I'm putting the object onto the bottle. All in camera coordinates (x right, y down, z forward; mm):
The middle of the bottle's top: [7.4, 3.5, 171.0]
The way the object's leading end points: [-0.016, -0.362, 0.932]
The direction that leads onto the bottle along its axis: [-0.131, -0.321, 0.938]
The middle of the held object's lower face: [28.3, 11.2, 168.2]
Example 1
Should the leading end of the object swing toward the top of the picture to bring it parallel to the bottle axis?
no
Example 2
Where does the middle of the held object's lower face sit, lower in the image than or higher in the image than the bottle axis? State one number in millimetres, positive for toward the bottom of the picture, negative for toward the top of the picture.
6.3
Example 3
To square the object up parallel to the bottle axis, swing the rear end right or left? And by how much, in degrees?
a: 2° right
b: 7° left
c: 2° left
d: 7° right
d
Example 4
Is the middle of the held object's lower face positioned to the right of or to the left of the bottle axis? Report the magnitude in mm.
20.0 mm right
